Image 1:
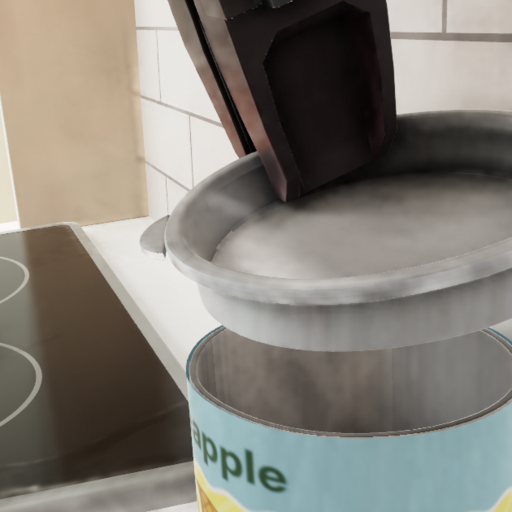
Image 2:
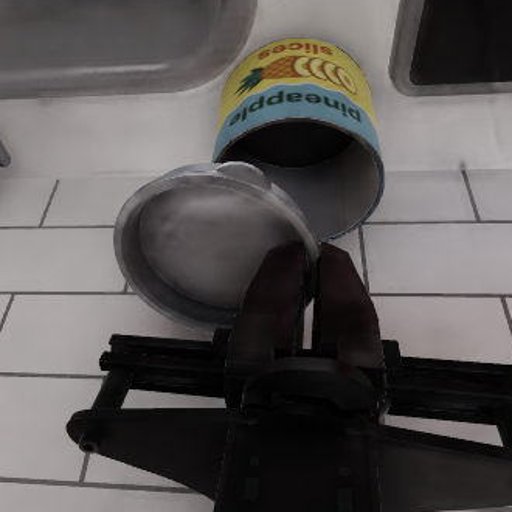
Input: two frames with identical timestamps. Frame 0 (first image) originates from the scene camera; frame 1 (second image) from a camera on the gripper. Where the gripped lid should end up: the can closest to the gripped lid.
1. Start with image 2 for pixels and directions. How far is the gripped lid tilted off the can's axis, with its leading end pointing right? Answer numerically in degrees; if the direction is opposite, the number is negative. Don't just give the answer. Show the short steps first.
Leading end at (221, 243)
10 mm back along its center line: (215, 263)
If it were straight, that would be at (218, 267)
The difference has a component of 3.1 px left
At about 3.18 px/mm, that's 3.1 / 3.18 = 1.0 mm
Its tail end leans asin(1.0 / 10) = 6° that way, so its leading end points right
Answer: +6
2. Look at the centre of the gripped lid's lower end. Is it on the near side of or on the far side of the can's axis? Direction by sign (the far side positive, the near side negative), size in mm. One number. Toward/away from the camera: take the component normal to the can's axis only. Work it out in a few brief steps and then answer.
Image 2: leading end at (221, 243), can at (293, 191)
Image 1: leading end at (379, 252), can at (347, 358)
Let g be the gap along the axis, d the offset away from image 2's camera, and s the offset to the right in image 2
s ≈ -23.8 mm
In image 2 it looks 16.5 mm out along the axis: 0.69 g + 0.72 d + 0.07 s = 16.5
In image 1 it looks 5.4 mm across the axis (right is positive): 0.94 d - 0.34 s = 5.4
Solving: g = 29.3 mm, d = -2.9 mm
Answer: -2.9
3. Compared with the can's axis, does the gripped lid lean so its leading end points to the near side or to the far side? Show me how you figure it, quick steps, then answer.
Leading end at (221, 243)
10 mm back along its center line: (215, 263)
If it were straight, that would be at (218, 267)
The difference has a component of 3.5 px to the near side
At about 1.94 px/mm, that's 3.5 / 1.94 = 1.8 mm
Its tail end leans asin(1.8 / 10) = 10° that way, so its leading end points to the far side
Answer: Far side
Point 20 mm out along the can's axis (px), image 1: (345, 262)
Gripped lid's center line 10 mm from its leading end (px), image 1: (369, 196)
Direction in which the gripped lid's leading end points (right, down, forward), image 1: [0.28, 0.88, 0.38]
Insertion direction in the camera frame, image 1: [0.11, 0.95, 0.28]
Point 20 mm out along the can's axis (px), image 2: (293, 232)
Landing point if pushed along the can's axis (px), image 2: (229, 181)
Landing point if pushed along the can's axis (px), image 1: (382, 415)
